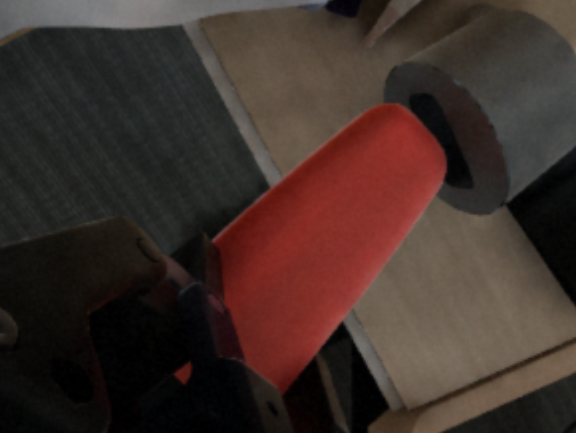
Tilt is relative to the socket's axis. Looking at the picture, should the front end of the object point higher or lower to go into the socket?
lower
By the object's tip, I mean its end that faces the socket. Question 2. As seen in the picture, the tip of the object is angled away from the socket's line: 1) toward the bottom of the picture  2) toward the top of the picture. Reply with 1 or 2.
2
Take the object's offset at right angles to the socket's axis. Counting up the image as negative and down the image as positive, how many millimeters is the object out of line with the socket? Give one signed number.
-8 mm
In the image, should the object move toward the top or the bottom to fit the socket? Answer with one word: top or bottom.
bottom
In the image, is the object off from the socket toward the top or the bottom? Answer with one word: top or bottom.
top
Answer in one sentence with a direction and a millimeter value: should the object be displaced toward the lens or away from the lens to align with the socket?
It should be displaced 6 mm away from the lens.
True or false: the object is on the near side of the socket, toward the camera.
True
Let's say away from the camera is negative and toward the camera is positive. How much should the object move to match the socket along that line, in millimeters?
-6 mm
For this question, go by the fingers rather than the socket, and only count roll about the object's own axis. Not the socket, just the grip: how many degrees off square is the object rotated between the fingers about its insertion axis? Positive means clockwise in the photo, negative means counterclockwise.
-15°
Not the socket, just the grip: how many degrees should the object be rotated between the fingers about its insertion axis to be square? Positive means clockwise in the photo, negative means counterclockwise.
15°
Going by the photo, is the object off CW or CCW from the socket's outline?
It's off 14° CCW.
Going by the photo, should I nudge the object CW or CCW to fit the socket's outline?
Nudge it 14° CW.
